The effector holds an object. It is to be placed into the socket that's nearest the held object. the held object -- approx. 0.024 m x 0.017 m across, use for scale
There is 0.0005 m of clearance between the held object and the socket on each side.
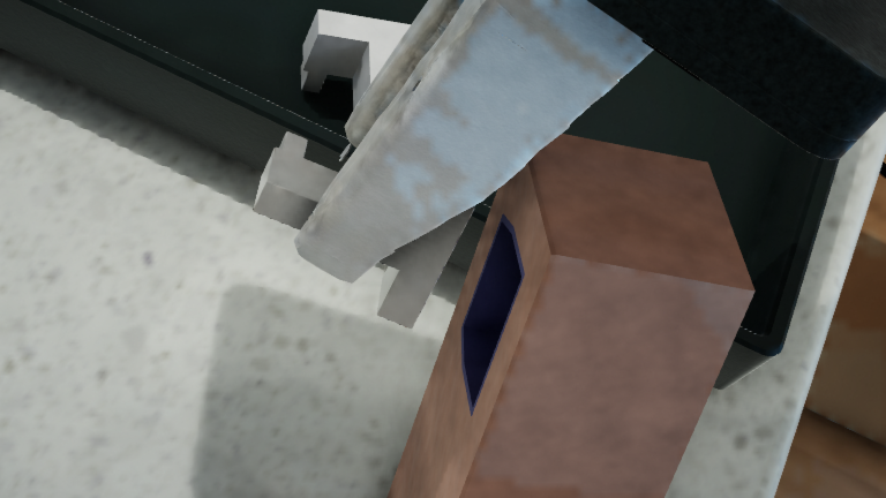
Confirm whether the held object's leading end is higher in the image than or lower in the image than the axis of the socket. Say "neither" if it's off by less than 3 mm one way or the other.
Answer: higher
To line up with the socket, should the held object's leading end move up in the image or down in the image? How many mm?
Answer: down, 8.9 mm
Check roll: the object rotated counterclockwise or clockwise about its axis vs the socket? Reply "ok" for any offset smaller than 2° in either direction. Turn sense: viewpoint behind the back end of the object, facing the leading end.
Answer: ok
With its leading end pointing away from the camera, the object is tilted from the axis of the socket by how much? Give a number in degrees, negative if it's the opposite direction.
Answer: -5
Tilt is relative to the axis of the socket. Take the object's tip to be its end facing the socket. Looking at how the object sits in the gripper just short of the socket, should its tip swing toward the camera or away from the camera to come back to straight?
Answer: Its tip should swing 5° away from the camera.
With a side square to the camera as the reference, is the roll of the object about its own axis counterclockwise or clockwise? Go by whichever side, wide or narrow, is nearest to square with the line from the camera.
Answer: clockwise
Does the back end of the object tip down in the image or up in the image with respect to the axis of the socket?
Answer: up
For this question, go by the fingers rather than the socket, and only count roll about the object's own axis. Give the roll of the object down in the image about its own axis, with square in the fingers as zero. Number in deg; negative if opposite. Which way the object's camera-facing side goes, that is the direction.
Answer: -1
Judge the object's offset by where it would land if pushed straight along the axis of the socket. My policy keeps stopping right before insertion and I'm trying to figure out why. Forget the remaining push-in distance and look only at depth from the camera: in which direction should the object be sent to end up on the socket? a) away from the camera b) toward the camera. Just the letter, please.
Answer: b
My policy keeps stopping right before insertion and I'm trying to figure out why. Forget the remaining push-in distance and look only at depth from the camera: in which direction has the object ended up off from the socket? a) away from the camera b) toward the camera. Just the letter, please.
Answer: a
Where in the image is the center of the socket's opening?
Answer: (489, 308)
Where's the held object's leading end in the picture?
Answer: (446, 242)
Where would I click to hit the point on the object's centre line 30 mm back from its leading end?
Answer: (266, 169)
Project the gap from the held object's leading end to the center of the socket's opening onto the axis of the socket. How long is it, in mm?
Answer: 7.1 mm
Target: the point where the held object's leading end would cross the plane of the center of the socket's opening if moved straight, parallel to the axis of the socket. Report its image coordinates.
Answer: (489, 249)
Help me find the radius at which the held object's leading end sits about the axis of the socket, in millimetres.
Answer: 10.7 mm
